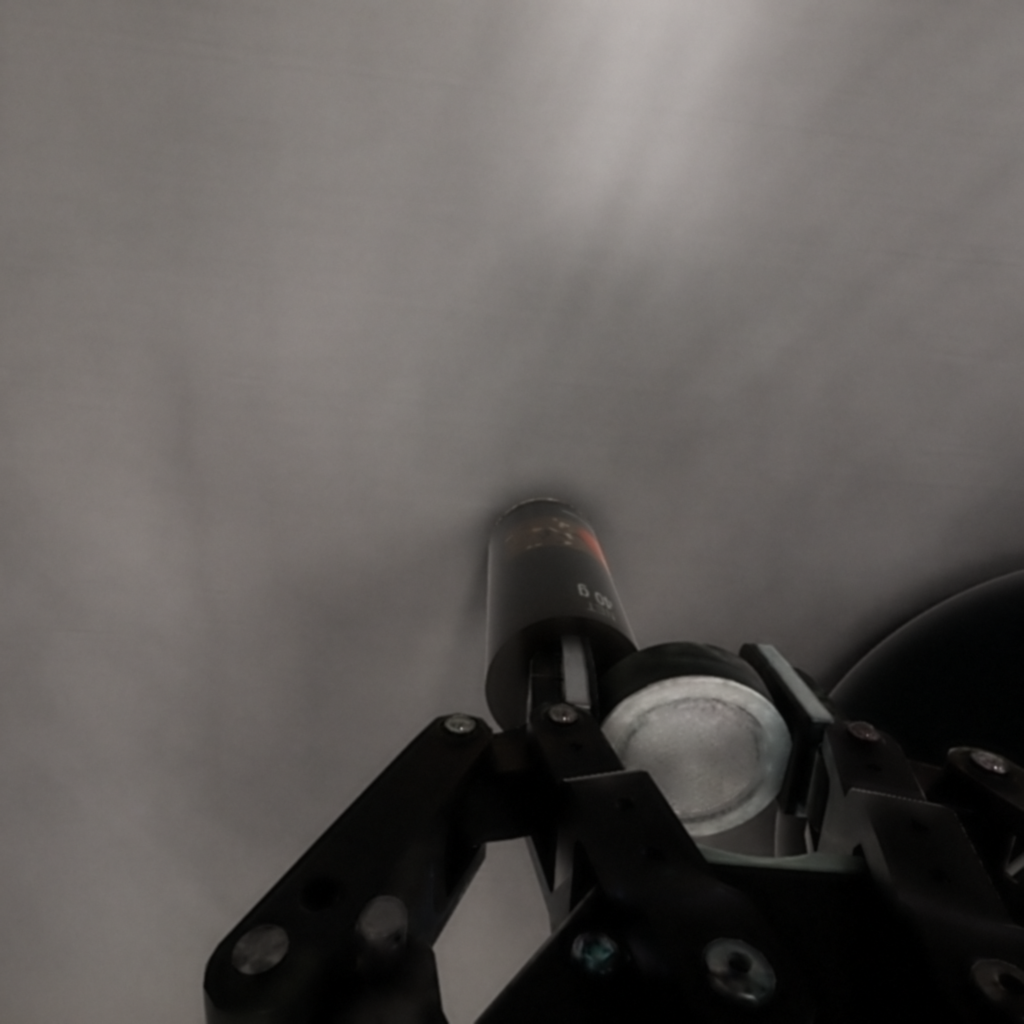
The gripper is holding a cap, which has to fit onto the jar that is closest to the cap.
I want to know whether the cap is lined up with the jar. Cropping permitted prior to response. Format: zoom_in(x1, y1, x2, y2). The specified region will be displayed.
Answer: zoom_in(320, 380, 940, 1000)
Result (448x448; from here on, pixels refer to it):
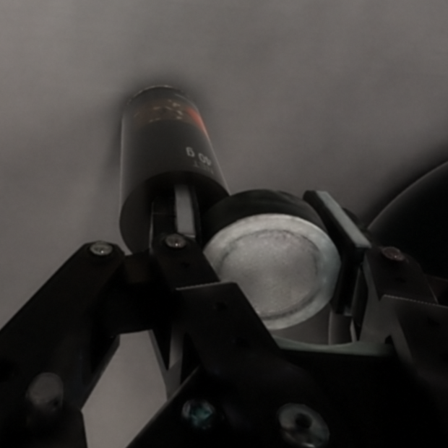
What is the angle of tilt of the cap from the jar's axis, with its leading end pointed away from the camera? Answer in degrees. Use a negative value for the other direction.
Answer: -1.3
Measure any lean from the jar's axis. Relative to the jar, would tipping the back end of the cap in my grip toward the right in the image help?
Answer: Yes
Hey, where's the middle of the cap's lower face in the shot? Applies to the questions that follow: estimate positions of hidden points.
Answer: (257, 246)
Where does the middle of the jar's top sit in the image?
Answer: (178, 222)
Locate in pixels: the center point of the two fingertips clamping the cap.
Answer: (243, 210)
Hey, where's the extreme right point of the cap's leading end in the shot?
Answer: (324, 231)
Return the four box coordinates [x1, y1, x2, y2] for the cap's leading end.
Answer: [190, 189, 325, 297]
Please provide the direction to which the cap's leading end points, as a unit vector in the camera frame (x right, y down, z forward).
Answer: [0.02, -0.37, 0.93]
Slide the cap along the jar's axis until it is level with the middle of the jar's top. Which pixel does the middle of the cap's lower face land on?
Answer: (243, 211)
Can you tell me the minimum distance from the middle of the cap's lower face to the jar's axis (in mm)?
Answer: 22.5
